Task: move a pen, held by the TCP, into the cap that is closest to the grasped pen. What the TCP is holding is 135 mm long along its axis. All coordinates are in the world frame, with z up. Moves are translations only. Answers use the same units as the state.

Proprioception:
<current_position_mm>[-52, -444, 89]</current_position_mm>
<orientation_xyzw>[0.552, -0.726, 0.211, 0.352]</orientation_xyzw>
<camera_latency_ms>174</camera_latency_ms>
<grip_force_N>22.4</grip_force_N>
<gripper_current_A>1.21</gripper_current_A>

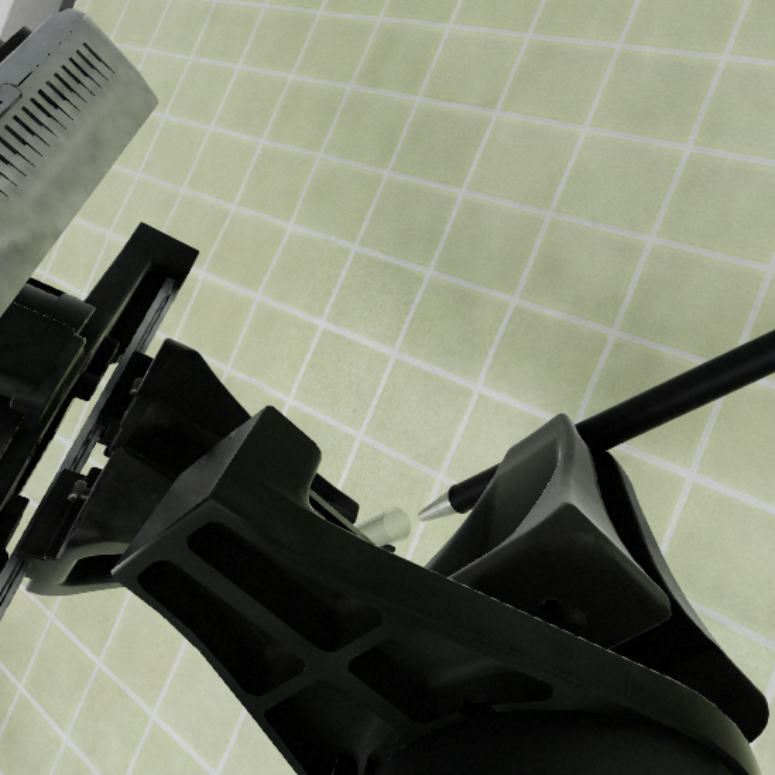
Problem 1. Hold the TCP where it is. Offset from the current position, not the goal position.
[0, 0, 0]
